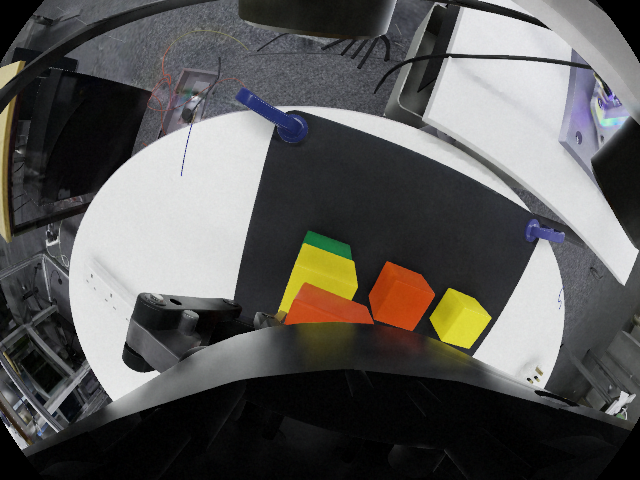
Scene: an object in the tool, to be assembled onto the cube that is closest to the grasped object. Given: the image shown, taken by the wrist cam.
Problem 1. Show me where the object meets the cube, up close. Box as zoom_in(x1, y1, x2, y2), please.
zoom_in(230, 230, 410, 410)
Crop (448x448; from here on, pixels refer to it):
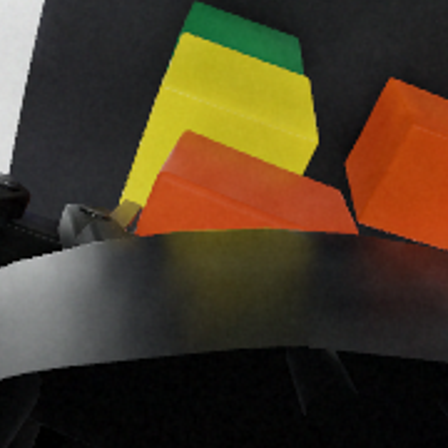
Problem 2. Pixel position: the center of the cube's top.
x=213, y=180
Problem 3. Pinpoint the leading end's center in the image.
x=231, y=233
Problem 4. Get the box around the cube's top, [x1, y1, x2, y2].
[115, 83, 320, 263]
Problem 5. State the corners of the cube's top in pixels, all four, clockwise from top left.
x=161, y=83, x=320, y=140, x=258, y=263, x=115, y=214
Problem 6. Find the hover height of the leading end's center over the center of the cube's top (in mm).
11.5 mm
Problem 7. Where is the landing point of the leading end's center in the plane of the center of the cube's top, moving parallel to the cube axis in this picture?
x=233, y=211
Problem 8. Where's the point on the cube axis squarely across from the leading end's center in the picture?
x=210, y=201
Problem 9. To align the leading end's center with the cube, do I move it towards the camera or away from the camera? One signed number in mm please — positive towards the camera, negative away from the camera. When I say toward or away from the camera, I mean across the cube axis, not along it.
10.6
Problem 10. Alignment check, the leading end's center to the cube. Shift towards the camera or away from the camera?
towards
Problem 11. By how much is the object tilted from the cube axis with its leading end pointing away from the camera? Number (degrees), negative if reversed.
15
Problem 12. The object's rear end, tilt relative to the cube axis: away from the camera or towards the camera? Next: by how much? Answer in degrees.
towards, 15°
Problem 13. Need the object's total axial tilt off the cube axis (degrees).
15°
